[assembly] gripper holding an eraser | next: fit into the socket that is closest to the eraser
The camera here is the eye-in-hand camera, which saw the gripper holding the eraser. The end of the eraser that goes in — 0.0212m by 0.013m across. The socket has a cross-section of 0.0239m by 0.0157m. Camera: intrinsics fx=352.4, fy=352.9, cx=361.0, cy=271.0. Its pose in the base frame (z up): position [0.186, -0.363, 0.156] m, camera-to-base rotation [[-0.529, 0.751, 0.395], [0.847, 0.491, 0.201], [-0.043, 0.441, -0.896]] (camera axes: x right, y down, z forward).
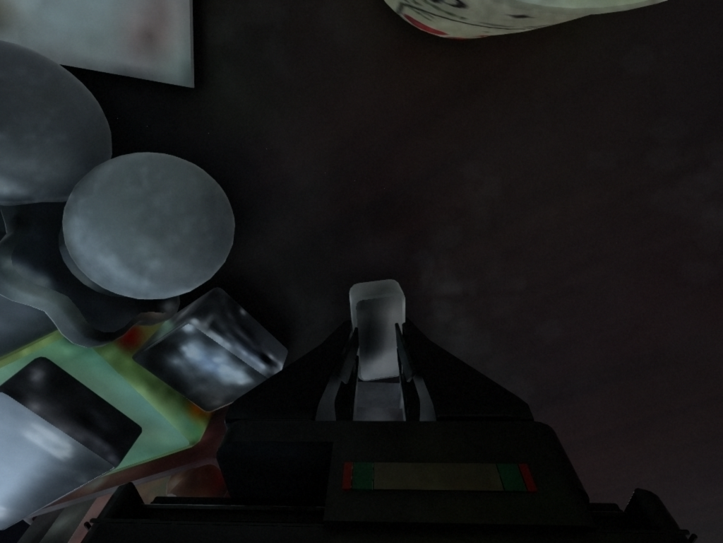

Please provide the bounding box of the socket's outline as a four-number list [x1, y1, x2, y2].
[351, 381, 404, 408]
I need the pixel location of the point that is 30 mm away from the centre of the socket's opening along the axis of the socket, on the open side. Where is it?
[380, 343]
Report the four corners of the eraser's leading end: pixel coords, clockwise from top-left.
[357, 363], [396, 358], [403, 377], [360, 383]
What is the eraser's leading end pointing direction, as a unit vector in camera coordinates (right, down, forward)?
[0.06, 0.90, 0.43]
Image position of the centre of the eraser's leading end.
[379, 370]
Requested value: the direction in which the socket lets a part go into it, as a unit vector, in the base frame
[0.85, 0.52, 0.00]
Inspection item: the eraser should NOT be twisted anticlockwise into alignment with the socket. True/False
True
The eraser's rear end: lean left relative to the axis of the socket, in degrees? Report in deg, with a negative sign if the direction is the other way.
+4.2
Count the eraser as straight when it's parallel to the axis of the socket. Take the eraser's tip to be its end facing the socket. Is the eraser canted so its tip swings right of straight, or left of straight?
Right
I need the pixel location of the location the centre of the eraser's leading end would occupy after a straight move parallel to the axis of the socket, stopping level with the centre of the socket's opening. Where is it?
[378, 394]
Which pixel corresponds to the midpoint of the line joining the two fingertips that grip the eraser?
[378, 335]
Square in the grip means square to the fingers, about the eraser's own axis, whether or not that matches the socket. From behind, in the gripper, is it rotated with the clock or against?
against
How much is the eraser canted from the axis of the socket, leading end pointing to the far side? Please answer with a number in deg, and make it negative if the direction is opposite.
-0.6
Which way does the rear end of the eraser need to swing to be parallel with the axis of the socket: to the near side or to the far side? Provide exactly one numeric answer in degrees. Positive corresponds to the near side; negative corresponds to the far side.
+0.6
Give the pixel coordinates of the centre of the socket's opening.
[378, 394]
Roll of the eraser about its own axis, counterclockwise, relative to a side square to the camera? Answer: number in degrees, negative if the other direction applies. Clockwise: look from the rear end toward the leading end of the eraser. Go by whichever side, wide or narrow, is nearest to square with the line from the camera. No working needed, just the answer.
+8.3
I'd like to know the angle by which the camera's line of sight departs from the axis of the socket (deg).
44.6°
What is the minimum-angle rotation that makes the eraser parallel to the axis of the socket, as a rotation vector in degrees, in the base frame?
[0, 1, -4]
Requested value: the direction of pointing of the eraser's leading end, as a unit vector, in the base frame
[0.81, 0.58, 0.01]
